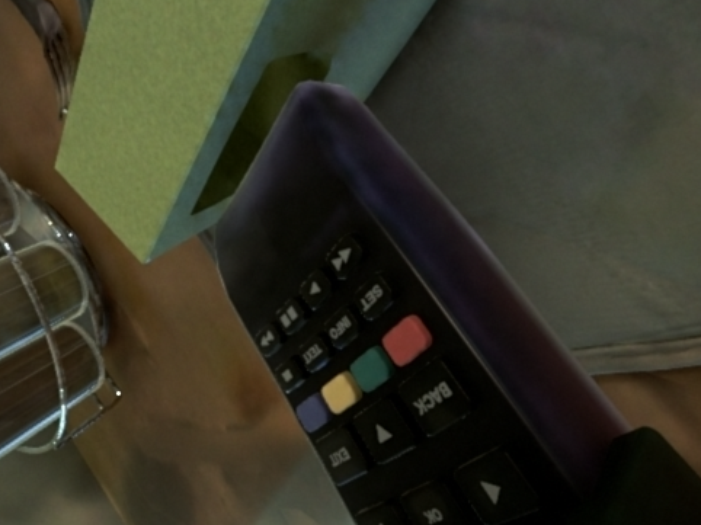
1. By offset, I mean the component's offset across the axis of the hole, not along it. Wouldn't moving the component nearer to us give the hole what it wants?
No
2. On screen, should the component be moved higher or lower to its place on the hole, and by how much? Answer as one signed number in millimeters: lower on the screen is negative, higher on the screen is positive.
+2.0 mm
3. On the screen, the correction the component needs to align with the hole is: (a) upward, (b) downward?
(a) upward
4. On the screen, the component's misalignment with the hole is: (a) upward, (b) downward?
(b) downward
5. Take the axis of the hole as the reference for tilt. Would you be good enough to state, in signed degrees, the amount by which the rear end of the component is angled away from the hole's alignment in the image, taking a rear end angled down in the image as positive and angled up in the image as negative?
+10°
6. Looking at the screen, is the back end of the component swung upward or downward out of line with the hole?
downward
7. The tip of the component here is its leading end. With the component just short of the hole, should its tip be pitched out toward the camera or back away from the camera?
Out toward the camera
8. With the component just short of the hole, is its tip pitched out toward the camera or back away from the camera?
Back away from the camera
